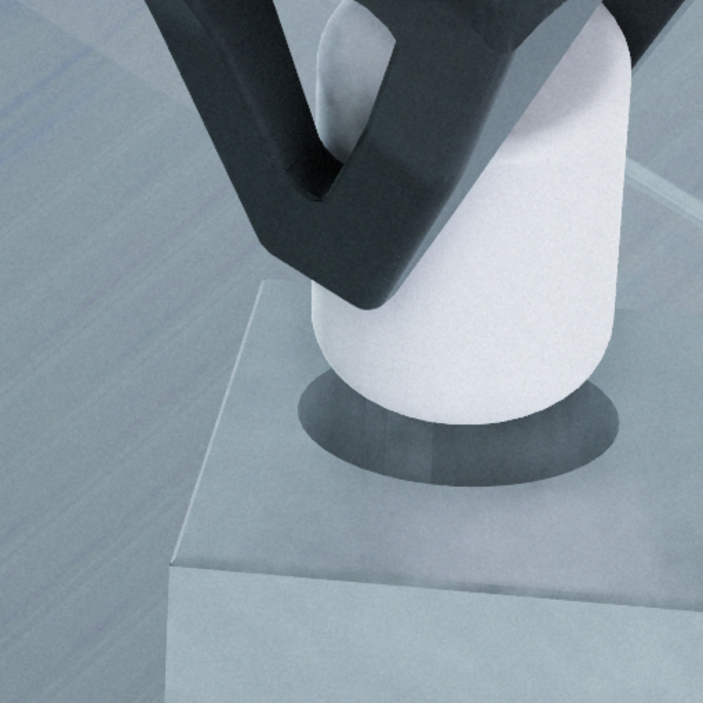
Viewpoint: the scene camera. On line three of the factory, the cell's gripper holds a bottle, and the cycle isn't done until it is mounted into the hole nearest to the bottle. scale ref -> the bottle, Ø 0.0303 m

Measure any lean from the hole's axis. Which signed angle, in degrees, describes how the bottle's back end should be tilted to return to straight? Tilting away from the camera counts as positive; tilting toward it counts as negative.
+20°

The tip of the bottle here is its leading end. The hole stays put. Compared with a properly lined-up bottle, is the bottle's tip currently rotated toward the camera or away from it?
The tip is rotated 20° away from the camera.
